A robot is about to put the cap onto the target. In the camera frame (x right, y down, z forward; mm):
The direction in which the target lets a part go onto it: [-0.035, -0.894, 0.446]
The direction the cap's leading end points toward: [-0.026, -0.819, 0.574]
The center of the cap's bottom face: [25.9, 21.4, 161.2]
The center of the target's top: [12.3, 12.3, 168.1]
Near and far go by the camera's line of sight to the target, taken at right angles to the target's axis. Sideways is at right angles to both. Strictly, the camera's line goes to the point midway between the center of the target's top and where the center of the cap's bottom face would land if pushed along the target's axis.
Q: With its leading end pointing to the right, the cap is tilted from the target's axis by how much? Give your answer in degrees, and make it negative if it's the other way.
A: -1
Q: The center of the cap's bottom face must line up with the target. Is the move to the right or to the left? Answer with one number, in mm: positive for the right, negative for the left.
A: -13
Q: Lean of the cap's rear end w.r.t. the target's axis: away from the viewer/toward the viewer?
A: toward
